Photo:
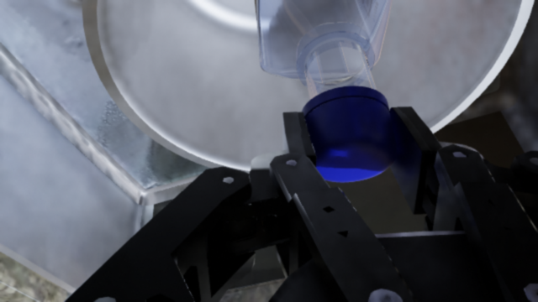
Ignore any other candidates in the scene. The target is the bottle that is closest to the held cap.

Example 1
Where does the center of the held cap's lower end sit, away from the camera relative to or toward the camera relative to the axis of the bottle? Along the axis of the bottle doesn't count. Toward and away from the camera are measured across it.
Toward
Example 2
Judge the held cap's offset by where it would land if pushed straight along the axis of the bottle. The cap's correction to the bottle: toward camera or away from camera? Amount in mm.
Away from camera, 3 mm.
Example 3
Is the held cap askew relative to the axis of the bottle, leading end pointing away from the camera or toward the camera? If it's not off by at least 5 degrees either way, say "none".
Toward
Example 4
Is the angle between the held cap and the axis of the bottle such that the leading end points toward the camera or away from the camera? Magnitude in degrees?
9.3 degrees toward
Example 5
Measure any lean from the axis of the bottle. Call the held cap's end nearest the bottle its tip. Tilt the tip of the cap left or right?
Left
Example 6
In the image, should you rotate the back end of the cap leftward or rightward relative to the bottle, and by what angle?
Rightward, 4.3°
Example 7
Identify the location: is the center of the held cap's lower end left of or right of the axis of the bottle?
Left
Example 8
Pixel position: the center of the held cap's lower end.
(344,112)
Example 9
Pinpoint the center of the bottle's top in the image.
(344,98)
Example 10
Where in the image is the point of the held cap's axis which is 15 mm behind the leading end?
(349,148)
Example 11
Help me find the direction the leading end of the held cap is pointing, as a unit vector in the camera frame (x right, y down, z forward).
[-0.06, -0.86, 0.50]
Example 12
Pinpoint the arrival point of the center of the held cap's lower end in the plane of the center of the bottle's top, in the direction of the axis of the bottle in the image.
(339,94)
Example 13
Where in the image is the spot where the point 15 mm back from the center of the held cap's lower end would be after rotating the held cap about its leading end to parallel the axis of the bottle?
(352,143)
